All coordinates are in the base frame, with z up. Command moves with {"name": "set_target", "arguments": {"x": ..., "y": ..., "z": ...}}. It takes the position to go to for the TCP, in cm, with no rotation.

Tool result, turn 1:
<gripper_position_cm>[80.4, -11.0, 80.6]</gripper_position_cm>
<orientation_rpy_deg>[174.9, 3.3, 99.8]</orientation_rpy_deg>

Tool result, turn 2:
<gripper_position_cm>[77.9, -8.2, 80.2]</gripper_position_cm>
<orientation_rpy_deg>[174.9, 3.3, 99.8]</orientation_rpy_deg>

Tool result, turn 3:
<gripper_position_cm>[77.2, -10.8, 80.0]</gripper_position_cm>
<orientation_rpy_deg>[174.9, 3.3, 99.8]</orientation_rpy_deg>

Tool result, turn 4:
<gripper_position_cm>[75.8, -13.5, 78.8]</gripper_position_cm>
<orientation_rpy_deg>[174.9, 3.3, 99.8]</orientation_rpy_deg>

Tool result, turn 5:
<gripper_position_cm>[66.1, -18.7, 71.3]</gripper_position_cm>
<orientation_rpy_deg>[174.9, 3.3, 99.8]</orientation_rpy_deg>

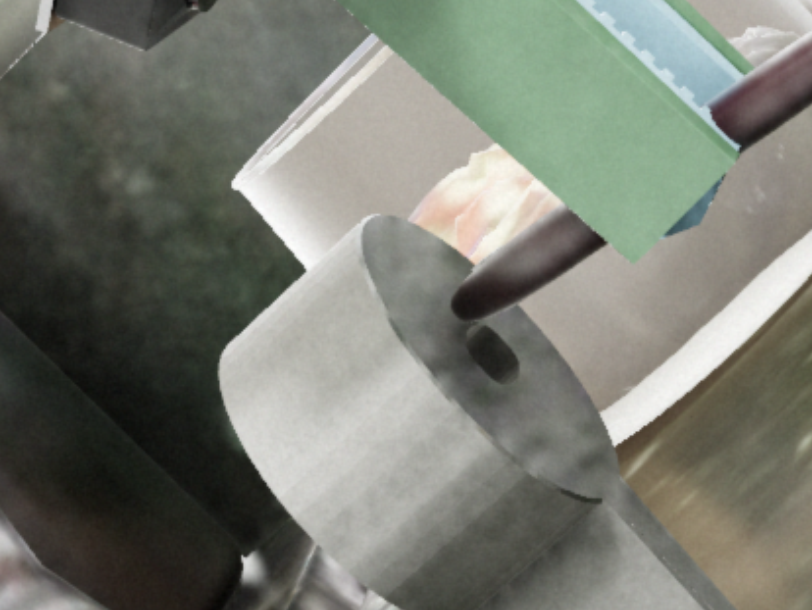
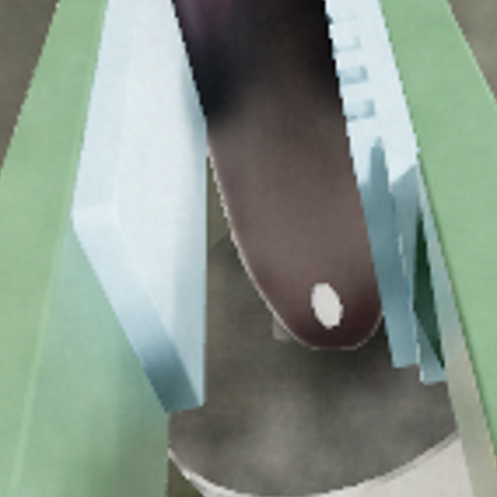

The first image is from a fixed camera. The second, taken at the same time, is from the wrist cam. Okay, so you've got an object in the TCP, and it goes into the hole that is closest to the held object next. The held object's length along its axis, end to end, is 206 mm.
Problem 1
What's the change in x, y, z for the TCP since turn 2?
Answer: [-11.8, -10.5, -8.9]
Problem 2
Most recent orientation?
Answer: [174.9, 3.3, 99.8]
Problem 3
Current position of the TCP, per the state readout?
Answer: [66.1, -18.7, 71.3]
